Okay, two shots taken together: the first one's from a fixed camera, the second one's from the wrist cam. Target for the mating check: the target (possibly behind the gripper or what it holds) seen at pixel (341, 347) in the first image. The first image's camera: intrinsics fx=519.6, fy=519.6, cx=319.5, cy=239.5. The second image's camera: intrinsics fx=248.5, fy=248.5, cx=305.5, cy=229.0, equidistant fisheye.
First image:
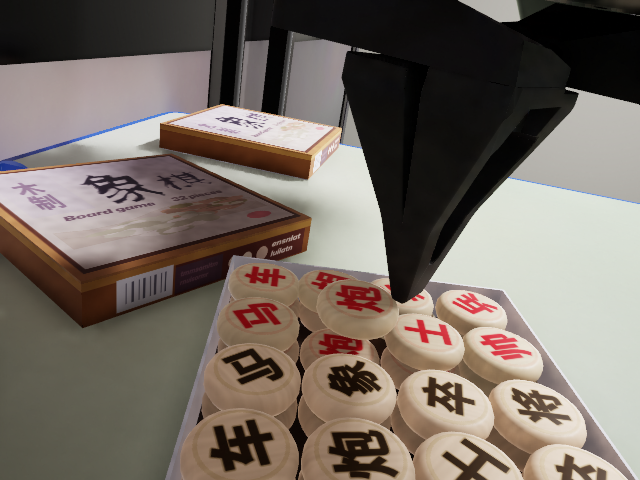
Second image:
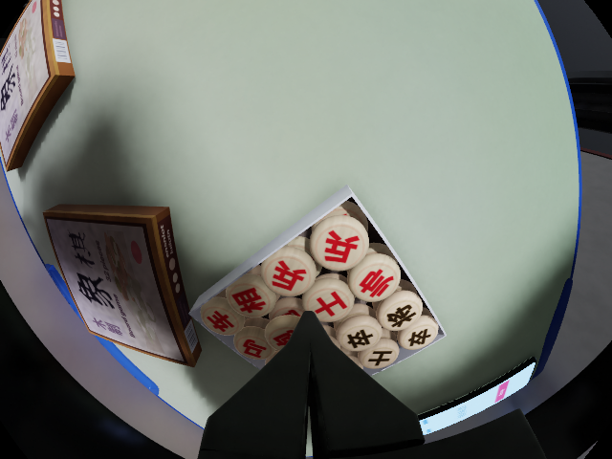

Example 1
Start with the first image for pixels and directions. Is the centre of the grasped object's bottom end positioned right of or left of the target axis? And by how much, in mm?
2.6 mm right
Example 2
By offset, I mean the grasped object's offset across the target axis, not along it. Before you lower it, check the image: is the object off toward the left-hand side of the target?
No
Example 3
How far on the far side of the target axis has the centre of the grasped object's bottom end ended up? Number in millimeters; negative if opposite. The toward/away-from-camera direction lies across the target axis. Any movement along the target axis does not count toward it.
+3.0
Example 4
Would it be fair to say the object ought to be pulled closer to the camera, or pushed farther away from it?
pulled
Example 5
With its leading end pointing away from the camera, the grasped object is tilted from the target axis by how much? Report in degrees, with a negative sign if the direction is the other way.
+4
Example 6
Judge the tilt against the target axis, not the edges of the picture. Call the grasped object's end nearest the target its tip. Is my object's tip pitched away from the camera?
Yes.
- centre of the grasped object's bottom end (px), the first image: (355, 318)
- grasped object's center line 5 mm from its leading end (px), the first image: (358, 305)
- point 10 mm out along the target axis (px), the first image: (346, 321)
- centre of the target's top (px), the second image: (291, 321)
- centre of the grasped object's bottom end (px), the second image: (290, 329)
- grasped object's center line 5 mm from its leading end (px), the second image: (290, 336)
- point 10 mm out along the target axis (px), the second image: (289, 333)
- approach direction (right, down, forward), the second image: [0.03, -0.38, 0.92]
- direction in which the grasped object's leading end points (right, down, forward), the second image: [0.01, -0.45, 0.89]
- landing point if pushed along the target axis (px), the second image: (292, 316)
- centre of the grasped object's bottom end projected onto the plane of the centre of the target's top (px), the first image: (350, 343)
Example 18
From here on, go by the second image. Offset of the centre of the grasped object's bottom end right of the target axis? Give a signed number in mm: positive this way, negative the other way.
+0.4
